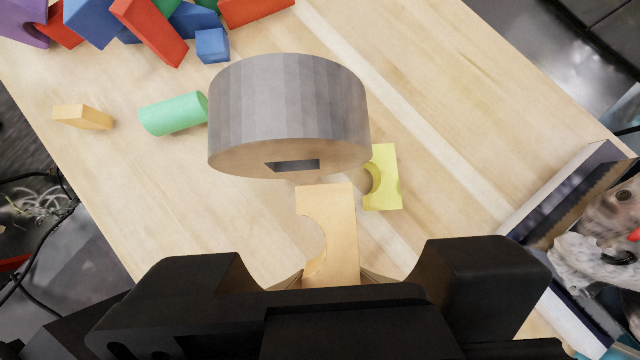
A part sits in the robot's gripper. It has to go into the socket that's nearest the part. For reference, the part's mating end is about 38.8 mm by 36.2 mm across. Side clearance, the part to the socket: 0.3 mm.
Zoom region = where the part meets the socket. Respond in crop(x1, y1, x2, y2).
crop(200, 60, 460, 320)
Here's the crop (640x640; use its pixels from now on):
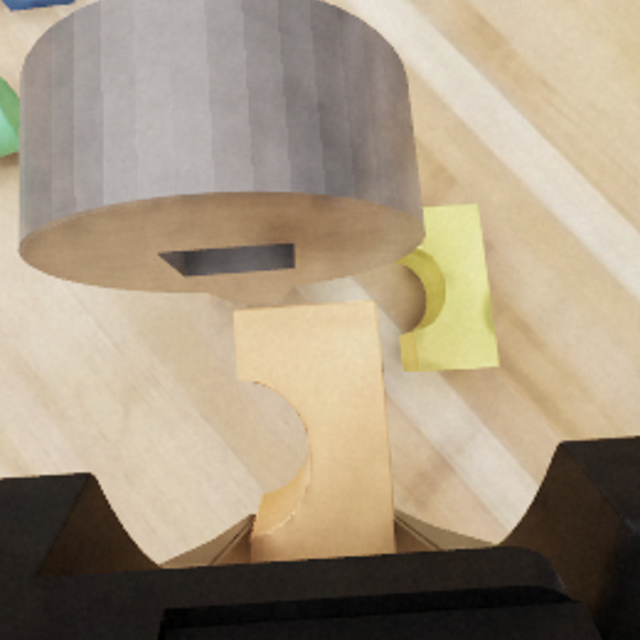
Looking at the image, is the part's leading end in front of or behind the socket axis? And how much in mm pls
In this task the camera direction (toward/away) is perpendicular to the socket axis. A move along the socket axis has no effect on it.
Unclear from this view: somewhere between 11.0 mm in front and 3.0 mm behind. A closer look or another angle would help.
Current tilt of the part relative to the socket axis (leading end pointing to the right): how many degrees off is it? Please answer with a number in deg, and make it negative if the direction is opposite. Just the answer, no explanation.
0
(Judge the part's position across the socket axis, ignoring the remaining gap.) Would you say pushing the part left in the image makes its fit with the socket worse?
No
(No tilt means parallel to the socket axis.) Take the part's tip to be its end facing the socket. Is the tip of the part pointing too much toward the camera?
Yes
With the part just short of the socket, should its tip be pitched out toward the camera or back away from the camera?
Back away from the camera
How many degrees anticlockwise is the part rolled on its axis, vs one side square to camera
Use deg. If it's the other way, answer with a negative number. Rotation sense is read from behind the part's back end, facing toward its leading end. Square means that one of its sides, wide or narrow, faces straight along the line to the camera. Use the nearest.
0
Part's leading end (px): (305, 306)
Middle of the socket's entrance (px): (233, 261)
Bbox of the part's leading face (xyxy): [232, 298, 377, 313]
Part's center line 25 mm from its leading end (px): (311, 391)
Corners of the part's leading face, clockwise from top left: (232, 309), (377, 298), (361, 305), (247, 313)
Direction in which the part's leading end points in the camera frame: [-0.07, -1.00, 0.07]
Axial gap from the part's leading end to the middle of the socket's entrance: 17.1 mm
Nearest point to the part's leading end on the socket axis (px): (236, 314)
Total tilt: 5°
